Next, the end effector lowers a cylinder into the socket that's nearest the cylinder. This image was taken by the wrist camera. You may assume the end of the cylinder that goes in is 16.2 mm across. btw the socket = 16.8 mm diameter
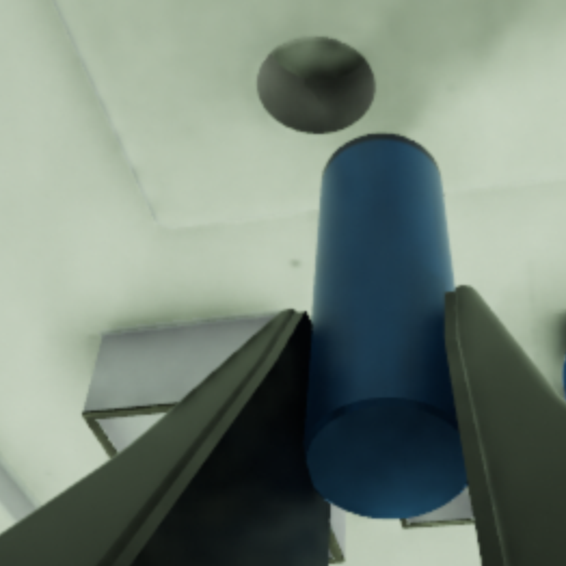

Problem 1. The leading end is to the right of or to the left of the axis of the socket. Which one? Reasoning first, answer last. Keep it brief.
Leading end at (381, 184), socket at (315, 87)
Gap along the axis ≈ 16.0 mm
Pushed straight in, it lands at (380, 111)
Its miss has a component of 65.8 px to the right
Scale that way ≈ 6.93 px/mm
Offset = 65.8 / 6.93 = 9.5 mm
Answer: right
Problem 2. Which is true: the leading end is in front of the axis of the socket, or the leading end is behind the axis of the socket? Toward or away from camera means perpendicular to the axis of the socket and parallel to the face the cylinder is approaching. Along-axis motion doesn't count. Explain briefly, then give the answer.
Leading end at (381, 184), socket at (315, 87)
Gap along the axis ≈ 16.0 mm
Pushed straight in, it lands at (380, 111)
Its miss has a component of 21.5 px away from the viewer
Scale that way ≈ 5.61 px/mm
Offset = 21.5 / 5.61 = 3.8 mm
Answer: behind
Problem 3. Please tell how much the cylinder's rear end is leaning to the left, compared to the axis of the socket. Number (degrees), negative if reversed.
0
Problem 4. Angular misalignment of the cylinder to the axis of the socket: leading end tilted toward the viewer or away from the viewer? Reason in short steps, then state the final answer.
If it were straight, the cylinder would be seen about 42° from end-on
It's seen about 31° from end-on
Its rear end leans 42 - 31 = 11° toward the viewer, so its leading end points away from the viewer
Answer: away
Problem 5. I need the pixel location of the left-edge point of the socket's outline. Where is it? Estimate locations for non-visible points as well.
(256, 85)
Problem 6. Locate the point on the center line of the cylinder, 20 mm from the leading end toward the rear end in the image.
(382, 272)
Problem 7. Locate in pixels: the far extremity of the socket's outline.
(315, 134)
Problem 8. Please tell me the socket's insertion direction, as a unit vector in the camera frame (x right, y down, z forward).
[0.05, -0.70, 0.71]
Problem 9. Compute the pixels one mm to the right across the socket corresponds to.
7.0
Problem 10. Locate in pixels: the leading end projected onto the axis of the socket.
(310, 160)
